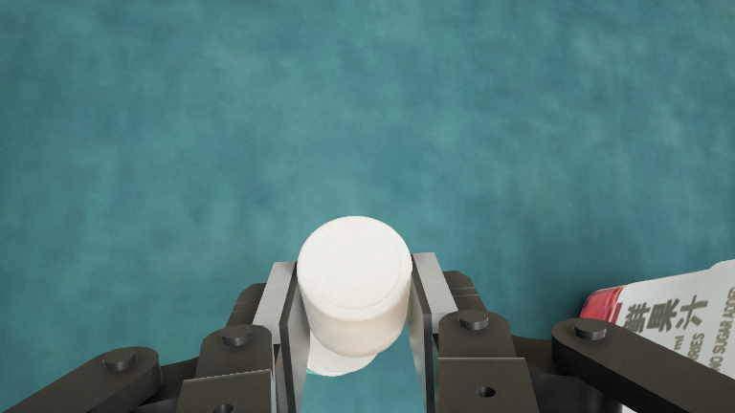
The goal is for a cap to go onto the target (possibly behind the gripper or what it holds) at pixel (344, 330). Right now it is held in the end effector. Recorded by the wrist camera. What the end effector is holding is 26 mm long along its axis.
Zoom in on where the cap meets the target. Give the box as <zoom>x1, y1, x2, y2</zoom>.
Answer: <zoom>280, 210, 460, 390</zoom>
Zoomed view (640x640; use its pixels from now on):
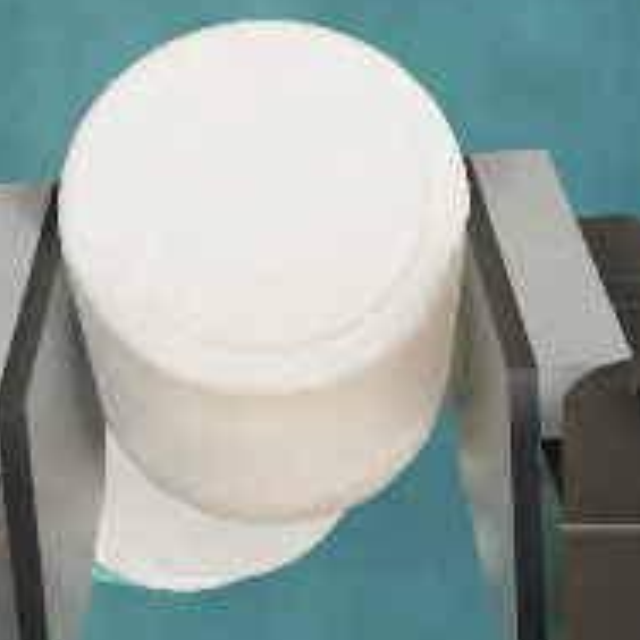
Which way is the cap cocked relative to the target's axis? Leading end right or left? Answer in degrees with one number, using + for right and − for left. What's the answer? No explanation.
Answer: 15
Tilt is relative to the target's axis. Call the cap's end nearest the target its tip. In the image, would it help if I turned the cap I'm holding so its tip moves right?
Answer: No
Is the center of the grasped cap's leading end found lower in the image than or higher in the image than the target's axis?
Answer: higher
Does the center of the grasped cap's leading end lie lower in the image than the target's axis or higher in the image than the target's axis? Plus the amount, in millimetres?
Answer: higher, 4.8 mm
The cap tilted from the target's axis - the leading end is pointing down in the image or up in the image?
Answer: down
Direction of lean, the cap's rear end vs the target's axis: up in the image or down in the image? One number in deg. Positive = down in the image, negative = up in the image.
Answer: -17
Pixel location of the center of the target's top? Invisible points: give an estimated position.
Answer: [228, 427]
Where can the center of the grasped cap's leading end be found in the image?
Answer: [271, 351]
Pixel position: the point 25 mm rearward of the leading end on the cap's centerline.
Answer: [263, 200]
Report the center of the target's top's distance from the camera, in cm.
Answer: 17.8 cm
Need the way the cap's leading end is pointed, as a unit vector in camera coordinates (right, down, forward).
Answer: [0.01, 0.51, 0.86]
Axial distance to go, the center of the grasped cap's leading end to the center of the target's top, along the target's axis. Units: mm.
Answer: Hard to tell from nearly end-on: about 0 to 16 mm. A side view would help.
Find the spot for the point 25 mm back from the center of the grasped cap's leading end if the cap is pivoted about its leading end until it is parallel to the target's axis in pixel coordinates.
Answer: [375, 322]
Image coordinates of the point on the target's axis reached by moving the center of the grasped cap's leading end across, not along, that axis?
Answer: [269, 420]
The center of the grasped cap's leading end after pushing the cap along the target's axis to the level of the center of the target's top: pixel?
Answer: [231, 363]
